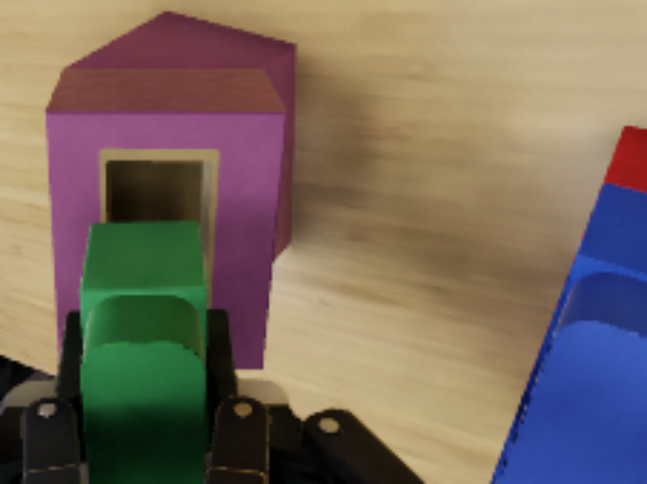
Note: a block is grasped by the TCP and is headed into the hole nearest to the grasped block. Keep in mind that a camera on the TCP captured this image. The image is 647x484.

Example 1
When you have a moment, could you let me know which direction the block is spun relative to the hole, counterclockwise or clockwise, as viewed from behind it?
Counterclockwise
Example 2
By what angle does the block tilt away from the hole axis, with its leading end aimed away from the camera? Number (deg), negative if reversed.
0
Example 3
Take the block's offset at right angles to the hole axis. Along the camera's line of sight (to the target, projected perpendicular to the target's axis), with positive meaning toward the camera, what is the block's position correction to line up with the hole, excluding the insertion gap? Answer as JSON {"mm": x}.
{"mm": 12.1}
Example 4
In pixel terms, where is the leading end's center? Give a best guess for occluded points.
[146, 314]
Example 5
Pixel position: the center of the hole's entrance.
[157, 254]
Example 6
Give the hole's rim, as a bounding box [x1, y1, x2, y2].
[105, 160, 212, 338]
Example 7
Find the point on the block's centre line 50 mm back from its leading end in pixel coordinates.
[145, 425]
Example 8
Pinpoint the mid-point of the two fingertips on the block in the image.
[145, 341]
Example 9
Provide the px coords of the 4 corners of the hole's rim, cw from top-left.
[105, 160], [212, 161], [203, 338], [108, 337]
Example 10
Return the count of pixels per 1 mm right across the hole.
3.1
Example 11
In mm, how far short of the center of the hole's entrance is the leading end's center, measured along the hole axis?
16.0 mm
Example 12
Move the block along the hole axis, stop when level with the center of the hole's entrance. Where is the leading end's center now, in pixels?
[146, 287]
